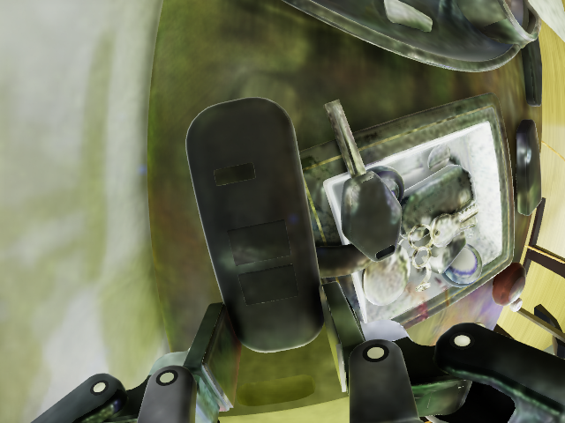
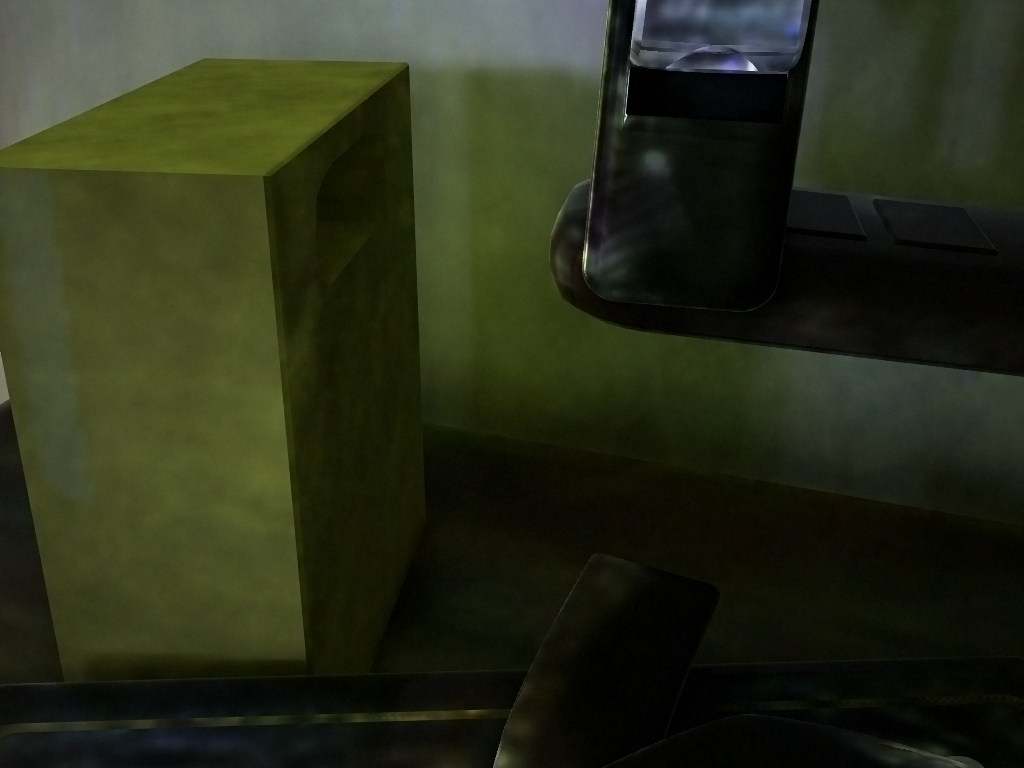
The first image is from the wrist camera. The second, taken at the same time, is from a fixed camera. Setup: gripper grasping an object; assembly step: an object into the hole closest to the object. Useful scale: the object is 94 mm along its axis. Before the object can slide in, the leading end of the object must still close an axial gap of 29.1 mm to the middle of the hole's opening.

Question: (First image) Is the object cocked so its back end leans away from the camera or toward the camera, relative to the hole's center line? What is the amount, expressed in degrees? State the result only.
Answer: Away, 4°
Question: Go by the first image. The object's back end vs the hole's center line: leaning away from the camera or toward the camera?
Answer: Away
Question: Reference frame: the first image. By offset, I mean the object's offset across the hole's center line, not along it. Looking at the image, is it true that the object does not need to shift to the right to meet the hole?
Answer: Yes
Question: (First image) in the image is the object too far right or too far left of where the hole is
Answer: too far right
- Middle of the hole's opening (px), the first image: (275, 391)
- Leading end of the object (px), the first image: (284, 345)
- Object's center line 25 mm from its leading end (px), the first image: (272, 294)
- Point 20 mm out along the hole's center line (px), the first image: (266, 365)
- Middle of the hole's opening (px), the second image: (353, 200)
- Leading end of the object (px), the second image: (553, 234)
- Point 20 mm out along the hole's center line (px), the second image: (494, 205)
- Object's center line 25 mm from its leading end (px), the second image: (746, 256)
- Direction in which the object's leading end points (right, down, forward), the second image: [-0.99, -0.12, 0.09]
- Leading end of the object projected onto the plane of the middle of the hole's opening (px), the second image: (336, 226)
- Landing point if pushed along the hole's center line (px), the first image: (295, 386)
